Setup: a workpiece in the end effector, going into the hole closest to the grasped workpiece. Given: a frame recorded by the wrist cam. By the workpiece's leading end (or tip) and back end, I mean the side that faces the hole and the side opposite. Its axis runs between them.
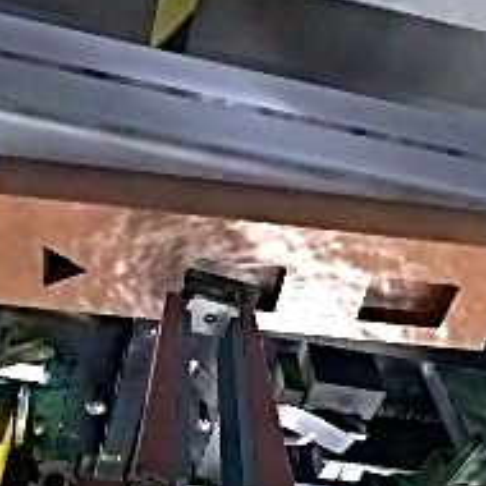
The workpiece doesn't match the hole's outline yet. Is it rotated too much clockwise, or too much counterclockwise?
It's rotated too much clockwise.
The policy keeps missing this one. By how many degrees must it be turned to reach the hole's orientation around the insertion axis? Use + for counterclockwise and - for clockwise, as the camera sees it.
9.3°
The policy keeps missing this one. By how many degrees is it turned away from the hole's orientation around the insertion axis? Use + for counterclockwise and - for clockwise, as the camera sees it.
-9.3°
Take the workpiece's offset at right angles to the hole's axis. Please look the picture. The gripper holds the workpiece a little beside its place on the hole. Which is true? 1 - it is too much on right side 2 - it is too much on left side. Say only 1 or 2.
2
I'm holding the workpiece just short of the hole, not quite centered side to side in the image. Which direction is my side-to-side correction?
Rightward.
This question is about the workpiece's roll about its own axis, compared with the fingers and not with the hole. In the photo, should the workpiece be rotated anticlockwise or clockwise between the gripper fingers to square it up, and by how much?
It should be rotated 6.2° anticlockwise between the fingers.
